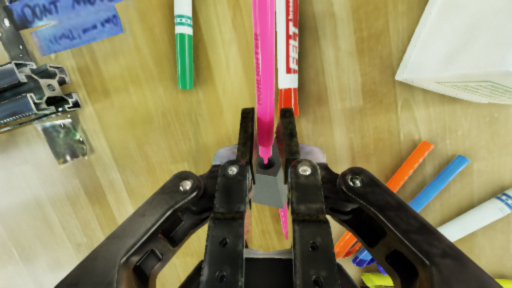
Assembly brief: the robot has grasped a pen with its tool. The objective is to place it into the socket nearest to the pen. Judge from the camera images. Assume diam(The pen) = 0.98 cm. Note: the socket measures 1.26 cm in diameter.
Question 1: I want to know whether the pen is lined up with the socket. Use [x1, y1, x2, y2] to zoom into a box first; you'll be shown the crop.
[210, 90, 310, 190]
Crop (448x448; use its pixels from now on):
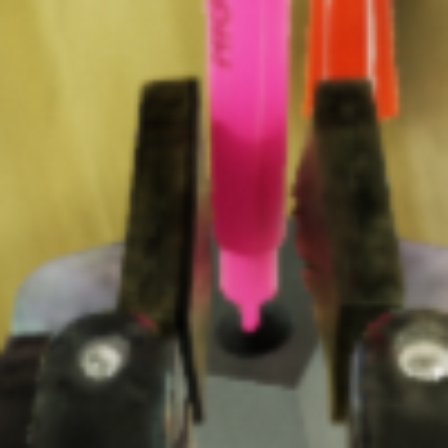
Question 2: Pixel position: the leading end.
x=249, y=328
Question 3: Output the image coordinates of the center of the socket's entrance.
x=255, y=328
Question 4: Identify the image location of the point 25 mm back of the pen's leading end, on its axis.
x=248, y=203
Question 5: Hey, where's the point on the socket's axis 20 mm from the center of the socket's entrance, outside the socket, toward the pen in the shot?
x=229, y=224
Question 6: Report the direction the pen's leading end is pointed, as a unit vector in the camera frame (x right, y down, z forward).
[0.04, 0.72, 0.69]
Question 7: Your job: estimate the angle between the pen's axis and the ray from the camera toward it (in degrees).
41
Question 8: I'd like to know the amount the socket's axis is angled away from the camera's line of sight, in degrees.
49
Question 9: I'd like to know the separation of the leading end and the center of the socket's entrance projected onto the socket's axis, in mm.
2.3
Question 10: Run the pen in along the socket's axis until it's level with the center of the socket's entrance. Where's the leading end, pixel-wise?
x=252, y=339
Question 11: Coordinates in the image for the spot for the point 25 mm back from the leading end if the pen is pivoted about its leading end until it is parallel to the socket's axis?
x=215, y=192
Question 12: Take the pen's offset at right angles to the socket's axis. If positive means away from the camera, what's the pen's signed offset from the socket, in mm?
-2.3 mm
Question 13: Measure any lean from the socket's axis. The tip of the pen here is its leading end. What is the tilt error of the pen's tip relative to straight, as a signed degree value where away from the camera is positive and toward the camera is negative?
+9°
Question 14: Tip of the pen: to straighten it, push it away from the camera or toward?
Toward
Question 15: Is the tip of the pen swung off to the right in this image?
No.
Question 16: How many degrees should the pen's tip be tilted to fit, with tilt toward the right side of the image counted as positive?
9°
